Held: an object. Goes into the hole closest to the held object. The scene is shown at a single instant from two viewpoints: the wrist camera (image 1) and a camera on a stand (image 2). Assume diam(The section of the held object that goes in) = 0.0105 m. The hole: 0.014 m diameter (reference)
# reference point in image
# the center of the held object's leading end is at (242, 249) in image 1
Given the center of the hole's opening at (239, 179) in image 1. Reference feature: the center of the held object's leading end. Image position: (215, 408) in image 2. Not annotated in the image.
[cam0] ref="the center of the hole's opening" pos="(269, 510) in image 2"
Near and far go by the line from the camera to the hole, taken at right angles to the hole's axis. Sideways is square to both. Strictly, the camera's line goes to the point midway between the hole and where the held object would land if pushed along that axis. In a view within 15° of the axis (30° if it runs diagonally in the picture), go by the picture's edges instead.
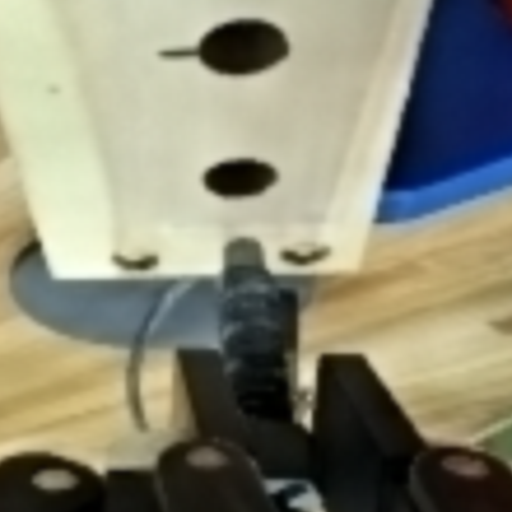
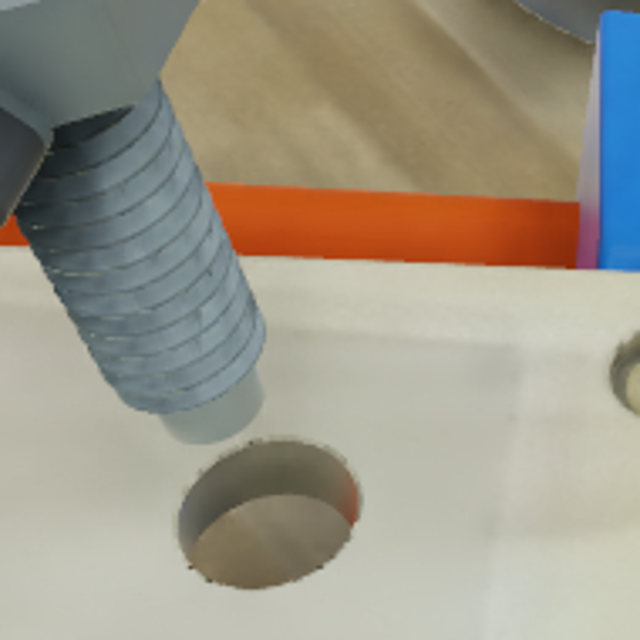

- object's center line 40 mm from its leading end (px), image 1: (261, 440)
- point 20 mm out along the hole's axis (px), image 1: (242, 272)
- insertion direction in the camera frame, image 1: [0.05, -0.92, 0.40]
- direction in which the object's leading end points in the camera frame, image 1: [0.05, -0.81, 0.58]
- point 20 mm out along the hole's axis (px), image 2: (262, 387)
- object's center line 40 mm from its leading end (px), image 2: (40, 54)
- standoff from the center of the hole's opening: 16.8 mm
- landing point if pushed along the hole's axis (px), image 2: (225, 511)
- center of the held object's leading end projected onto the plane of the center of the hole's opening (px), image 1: (239, 170)

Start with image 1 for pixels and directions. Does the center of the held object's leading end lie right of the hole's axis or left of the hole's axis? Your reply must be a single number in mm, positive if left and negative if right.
-0.1

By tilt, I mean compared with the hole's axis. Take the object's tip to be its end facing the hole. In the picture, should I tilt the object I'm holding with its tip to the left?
No

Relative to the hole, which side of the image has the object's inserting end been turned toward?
Left

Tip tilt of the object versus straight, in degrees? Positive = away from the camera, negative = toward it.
+12.1°

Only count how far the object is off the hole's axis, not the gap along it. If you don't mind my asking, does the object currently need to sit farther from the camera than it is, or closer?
farther

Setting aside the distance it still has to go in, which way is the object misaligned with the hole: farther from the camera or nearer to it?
Nearer
